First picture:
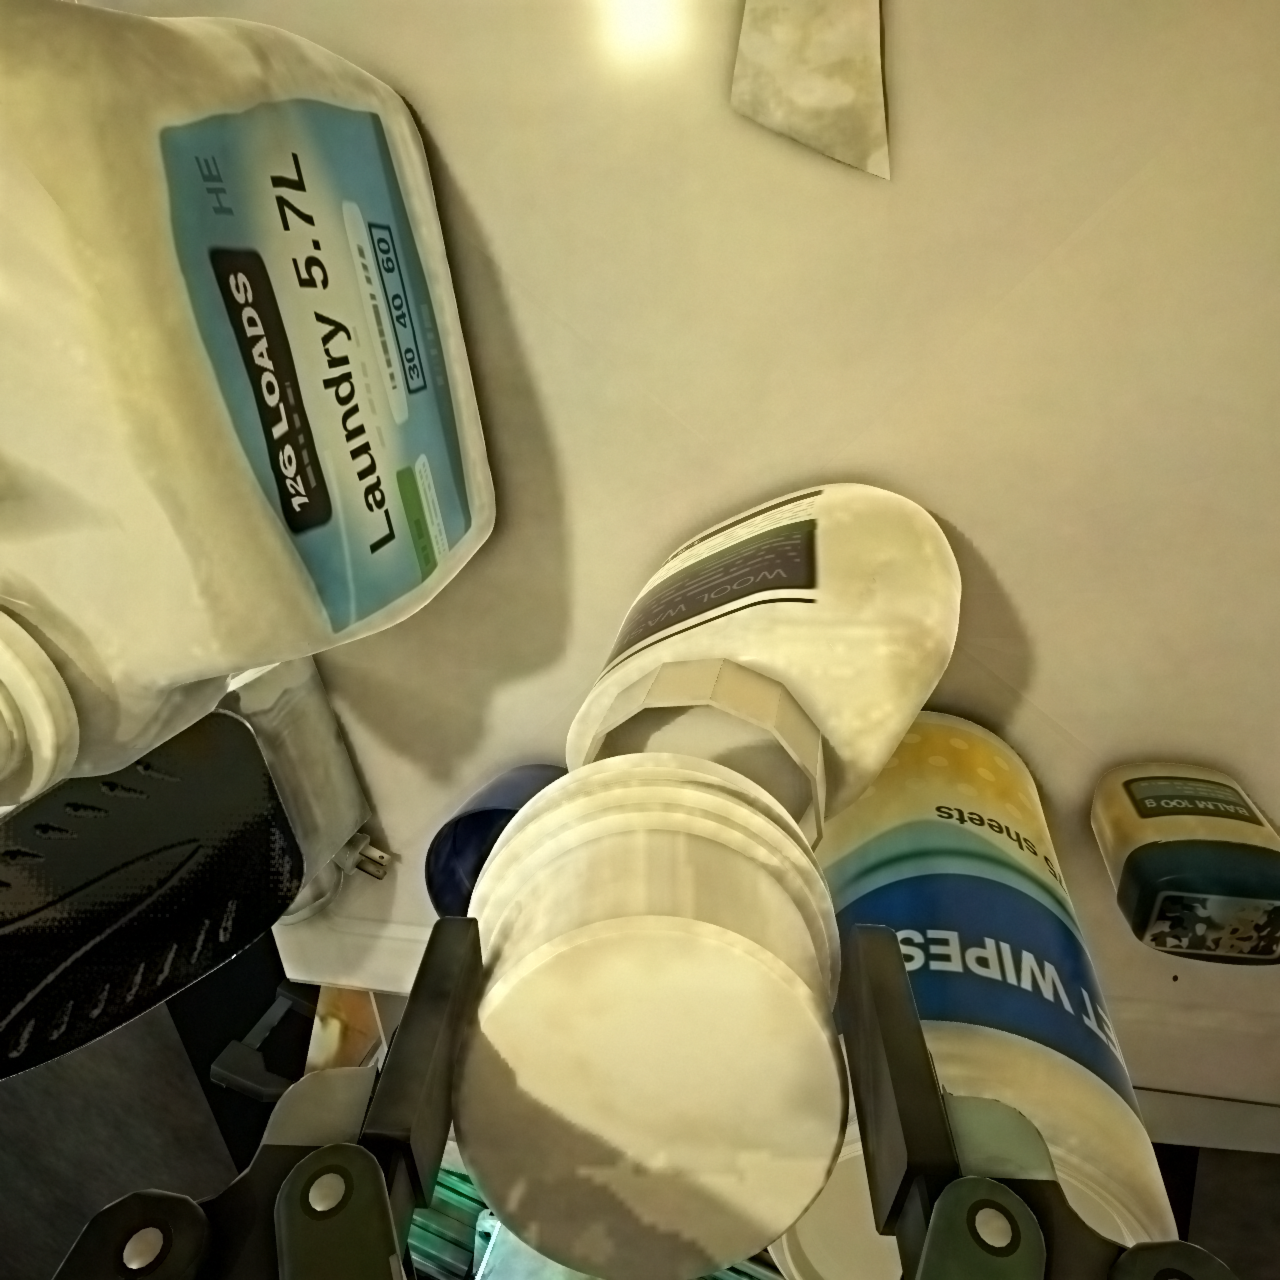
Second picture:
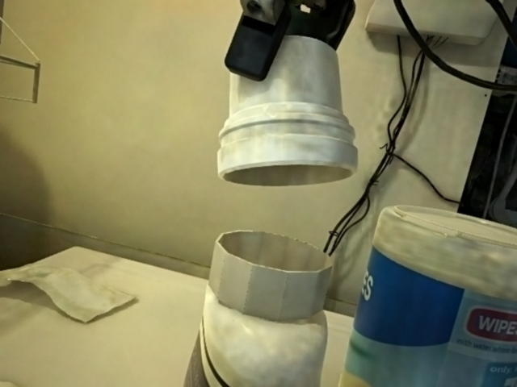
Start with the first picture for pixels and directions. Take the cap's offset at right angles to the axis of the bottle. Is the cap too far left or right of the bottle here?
left

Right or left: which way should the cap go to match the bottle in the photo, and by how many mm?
Right, 3 mm

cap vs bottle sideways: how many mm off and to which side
3 mm, left

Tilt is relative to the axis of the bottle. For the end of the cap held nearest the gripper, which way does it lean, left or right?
right

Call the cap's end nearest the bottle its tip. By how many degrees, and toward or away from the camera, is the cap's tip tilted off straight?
17.9 degrees, away from the camera.
